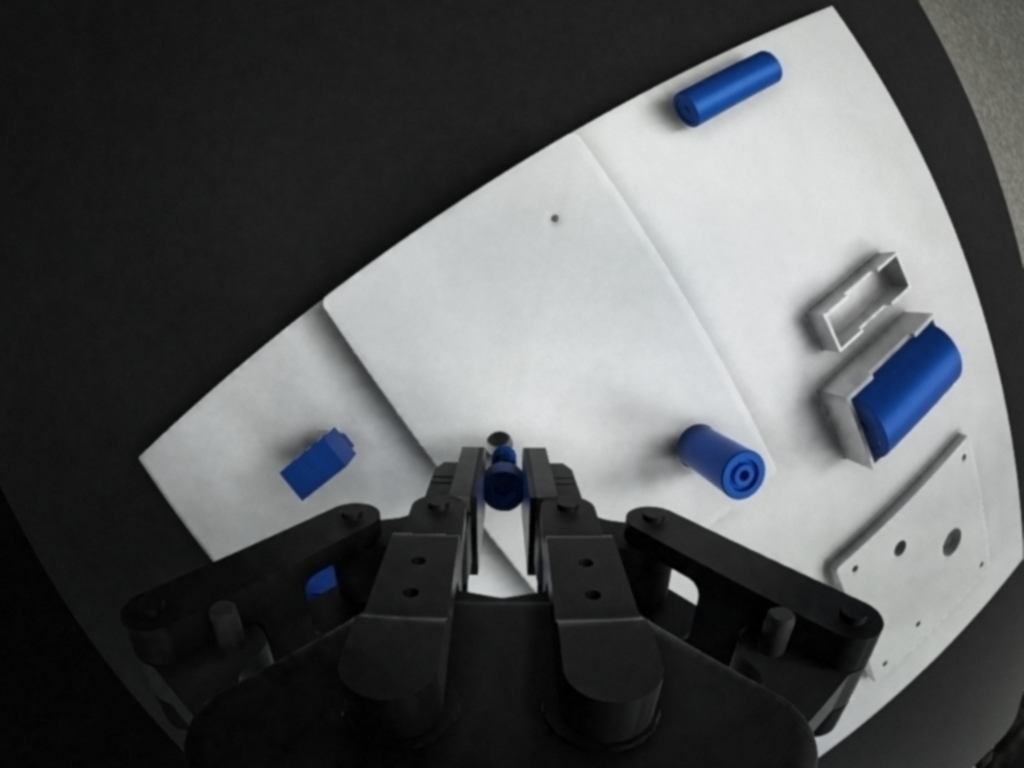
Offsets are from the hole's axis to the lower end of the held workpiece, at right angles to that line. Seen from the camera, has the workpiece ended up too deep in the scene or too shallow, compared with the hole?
Too deep

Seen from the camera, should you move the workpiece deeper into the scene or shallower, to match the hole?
Shallower

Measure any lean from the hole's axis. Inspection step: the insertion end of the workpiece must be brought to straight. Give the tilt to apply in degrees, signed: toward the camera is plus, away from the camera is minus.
-3.9°

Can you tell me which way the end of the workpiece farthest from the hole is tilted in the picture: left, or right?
Left

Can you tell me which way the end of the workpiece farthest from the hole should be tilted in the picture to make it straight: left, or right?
Right

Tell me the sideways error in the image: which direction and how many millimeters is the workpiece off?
Right, 0.8 mm

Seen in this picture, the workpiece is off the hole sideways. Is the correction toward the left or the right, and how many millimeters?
Toward the left, 0.8 mm
